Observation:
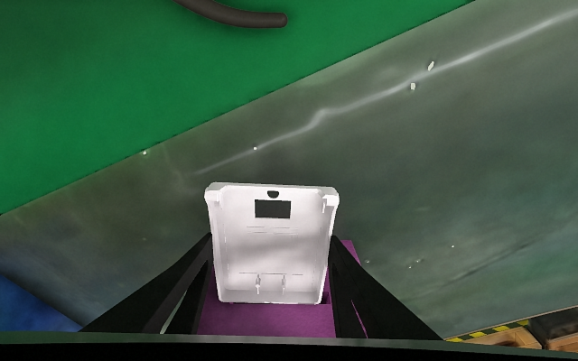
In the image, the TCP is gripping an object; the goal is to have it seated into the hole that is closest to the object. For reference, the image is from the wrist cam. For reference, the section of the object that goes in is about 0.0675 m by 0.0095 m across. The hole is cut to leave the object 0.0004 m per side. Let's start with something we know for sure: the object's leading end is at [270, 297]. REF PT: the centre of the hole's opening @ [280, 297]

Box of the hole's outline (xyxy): [229, 290, 331, 304]
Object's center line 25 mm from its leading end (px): [271, 272]
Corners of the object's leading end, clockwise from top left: [223, 289], [317, 292], [319, 305], [220, 302]
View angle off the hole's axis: 39°
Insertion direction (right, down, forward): [-0.03, 0.91, 0.42]
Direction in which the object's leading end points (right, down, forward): [-0.05, 0.87, 0.48]
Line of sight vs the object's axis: 35°
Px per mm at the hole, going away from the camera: 1.3

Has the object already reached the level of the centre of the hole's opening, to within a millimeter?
Yes
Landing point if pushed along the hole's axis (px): [270, 298]

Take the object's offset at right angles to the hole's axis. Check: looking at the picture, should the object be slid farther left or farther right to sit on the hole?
Farther right

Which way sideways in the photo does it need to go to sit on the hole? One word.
right

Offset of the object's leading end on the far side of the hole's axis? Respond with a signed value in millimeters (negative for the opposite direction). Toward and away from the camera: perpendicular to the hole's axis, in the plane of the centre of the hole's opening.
-1

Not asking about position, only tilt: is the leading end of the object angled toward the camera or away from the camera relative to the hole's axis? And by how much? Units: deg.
4° away

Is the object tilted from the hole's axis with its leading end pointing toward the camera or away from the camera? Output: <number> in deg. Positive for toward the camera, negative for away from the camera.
-4
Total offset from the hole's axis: 7 mm
